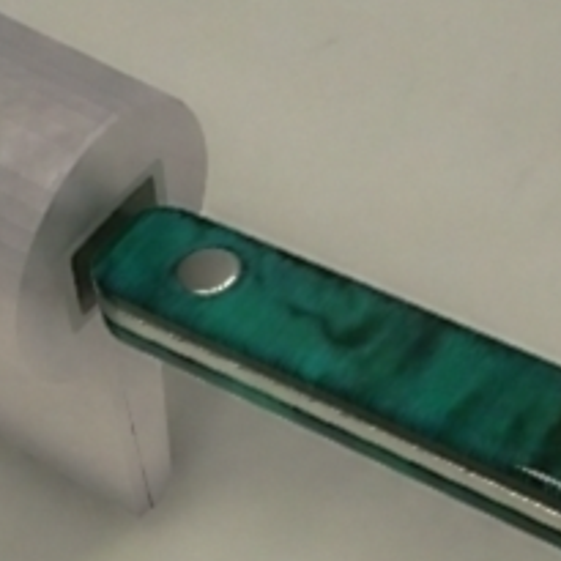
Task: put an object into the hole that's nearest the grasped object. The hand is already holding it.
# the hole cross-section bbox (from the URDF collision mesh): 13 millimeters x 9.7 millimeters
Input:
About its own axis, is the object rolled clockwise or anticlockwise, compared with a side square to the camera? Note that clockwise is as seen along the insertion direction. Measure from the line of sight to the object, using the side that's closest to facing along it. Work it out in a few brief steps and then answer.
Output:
Across its leading end, its midline runs from (83,291) to (145,227)
Square to the camera, that would run from (94,305) to (135,212)
So it's rolled about 34° clockwise
Answer: Clockwise
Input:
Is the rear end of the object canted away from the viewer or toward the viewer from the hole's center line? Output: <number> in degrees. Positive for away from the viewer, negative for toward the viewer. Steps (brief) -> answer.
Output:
If it were straight, the object would be seen about 63° from end-on
It's seen about 57° from end-on
Its rear end leans 63 - 57 = 6° toward the viewer, so its leading end points away from the viewer
Answer: -6
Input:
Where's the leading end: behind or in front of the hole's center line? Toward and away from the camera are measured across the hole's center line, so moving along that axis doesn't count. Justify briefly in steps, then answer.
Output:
Leading end at (115,259), hole at (117,246)
Gap along the axis ≈ 1.1 mm
Pushed straight in, it lands at (105,254)
Its miss has a component of 6.5 px toward the viewer
Scale that way ≈ 4.87 px/mm
Offset = 6.5 / 4.87 = 1.3 mm
Answer: In front
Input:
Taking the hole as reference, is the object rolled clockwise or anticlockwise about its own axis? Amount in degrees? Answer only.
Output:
1° clockwise
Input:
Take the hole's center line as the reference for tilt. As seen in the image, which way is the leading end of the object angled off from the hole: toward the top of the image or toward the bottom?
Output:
bottom
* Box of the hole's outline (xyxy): [68, 169, 161, 321]
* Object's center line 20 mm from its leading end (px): (286,336)
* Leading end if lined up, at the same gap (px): (126,251)
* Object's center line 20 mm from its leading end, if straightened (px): (287,351)
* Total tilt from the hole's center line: 6°
